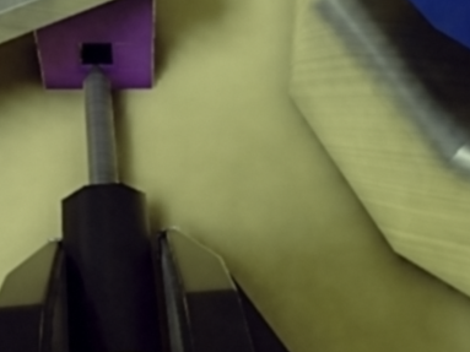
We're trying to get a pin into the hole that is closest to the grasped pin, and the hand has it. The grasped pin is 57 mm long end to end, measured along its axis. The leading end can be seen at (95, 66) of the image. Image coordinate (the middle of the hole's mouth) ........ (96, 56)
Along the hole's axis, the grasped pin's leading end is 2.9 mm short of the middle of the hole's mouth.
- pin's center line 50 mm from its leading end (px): (112, 323)
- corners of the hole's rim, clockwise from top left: (78, 45), (111, 44), (113, 67), (81, 67)
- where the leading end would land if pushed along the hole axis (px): (96, 55)
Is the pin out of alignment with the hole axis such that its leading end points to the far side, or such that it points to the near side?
near side
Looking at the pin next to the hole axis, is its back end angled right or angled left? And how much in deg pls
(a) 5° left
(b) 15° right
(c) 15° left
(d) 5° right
d
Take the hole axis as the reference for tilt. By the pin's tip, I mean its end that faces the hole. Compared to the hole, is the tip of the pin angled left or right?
Left.
